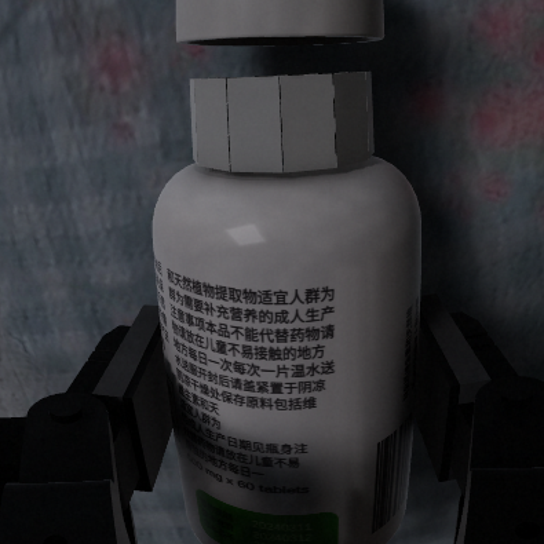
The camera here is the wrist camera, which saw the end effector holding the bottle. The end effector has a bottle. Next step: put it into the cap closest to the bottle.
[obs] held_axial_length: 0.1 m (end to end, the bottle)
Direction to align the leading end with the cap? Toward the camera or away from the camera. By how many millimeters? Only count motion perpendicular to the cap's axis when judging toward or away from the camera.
Can't tell exactly from this view: probably between 10.0 mm toward and 13.0 mm away. I'd look again from closer, or from another side.
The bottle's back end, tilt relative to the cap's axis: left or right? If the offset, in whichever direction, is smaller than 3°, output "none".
none
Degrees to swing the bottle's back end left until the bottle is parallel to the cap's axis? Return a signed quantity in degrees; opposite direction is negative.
1
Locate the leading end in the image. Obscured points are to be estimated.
x=280, y=75
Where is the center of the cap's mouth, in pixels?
x=280, y=41
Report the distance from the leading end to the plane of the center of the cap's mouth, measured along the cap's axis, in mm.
6.1 mm
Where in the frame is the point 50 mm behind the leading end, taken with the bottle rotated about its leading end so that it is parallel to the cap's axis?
x=284, y=331
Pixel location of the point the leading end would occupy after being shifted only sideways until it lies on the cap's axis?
x=280, y=75
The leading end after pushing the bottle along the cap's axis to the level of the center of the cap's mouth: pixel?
x=279, y=41
